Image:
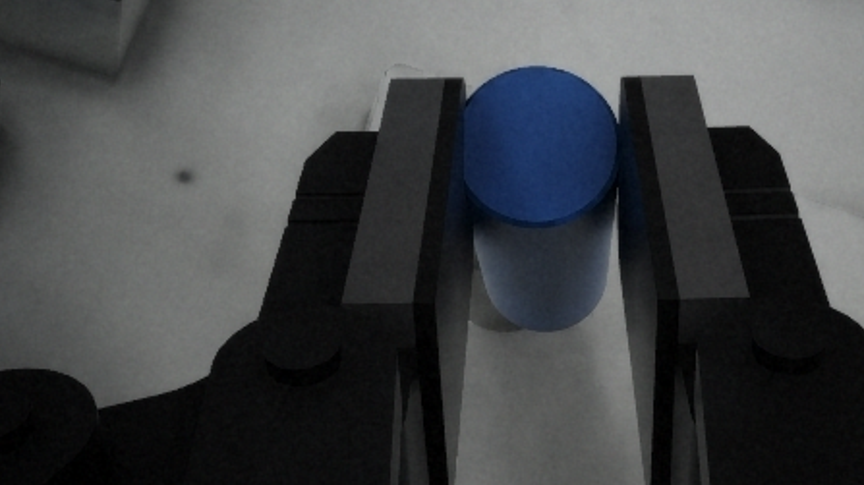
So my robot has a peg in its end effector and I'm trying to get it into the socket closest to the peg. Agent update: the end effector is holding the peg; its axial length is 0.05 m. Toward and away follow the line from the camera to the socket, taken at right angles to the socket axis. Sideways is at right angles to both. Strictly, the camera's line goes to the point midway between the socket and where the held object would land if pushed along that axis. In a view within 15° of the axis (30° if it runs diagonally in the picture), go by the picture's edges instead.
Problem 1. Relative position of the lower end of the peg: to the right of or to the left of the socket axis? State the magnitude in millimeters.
right, 5.0 mm
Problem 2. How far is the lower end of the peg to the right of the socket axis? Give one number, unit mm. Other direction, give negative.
5.0
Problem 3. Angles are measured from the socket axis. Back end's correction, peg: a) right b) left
a
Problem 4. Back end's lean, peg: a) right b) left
b
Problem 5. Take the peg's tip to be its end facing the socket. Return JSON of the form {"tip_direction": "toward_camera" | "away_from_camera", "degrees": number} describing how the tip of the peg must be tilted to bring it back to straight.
{"tip_direction": "toward_camera", "degrees": 22}
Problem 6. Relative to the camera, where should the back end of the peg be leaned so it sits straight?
Away from the camera
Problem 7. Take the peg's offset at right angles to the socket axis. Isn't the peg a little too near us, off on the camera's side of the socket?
Yes
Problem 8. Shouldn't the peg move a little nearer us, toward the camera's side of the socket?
No
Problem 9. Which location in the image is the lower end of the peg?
(545, 271)
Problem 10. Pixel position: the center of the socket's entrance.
(498, 277)
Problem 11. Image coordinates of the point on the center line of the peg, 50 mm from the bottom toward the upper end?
(539, 145)
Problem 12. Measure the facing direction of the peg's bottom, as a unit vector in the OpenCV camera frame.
[-0.03, 0.30, 0.95]
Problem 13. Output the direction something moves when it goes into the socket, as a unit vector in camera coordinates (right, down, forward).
[-0.34, 0.51, 0.79]
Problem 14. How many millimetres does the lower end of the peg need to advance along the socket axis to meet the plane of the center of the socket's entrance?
19.1 mm
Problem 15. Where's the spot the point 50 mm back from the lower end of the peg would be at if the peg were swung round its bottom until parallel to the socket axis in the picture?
(698, 42)
